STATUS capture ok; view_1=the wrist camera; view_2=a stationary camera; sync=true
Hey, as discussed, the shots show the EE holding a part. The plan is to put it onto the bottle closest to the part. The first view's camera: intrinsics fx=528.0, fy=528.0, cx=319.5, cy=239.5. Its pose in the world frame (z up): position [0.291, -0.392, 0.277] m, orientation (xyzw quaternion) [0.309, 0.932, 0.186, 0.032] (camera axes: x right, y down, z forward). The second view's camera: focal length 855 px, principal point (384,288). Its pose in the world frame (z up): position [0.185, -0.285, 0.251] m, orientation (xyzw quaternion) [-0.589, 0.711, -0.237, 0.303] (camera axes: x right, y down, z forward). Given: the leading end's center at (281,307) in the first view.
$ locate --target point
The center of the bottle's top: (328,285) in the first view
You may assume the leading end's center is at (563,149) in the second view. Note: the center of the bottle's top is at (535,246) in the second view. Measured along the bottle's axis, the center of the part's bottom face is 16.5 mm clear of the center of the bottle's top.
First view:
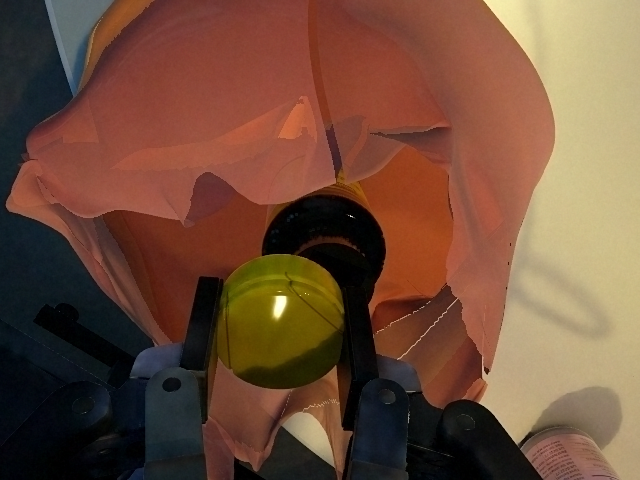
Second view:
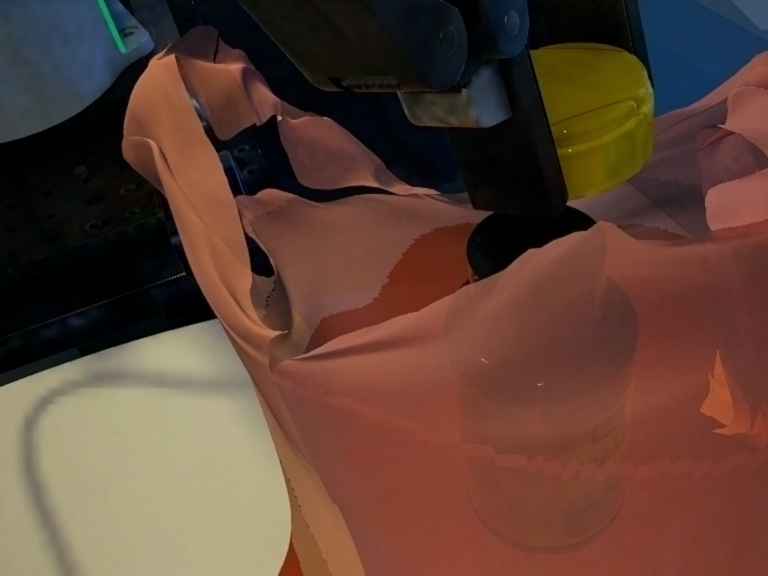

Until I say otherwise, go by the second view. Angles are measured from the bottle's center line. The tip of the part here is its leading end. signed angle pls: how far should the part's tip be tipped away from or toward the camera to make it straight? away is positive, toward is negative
+4°

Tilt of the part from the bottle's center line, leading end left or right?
Right

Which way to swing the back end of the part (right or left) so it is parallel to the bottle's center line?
Right

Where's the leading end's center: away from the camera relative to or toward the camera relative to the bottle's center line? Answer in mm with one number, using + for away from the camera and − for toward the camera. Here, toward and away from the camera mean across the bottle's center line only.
14.8

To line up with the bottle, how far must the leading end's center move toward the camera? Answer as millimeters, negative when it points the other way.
14.8

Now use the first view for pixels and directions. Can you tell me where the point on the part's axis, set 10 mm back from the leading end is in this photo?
(280,327)

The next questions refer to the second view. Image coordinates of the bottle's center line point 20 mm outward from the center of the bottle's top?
(533,179)

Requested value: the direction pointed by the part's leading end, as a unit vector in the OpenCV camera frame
[0.25, 0.73, 0.63]

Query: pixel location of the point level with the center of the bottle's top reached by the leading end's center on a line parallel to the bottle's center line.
(564,204)

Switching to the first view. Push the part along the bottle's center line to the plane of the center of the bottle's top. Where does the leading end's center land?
(282,284)
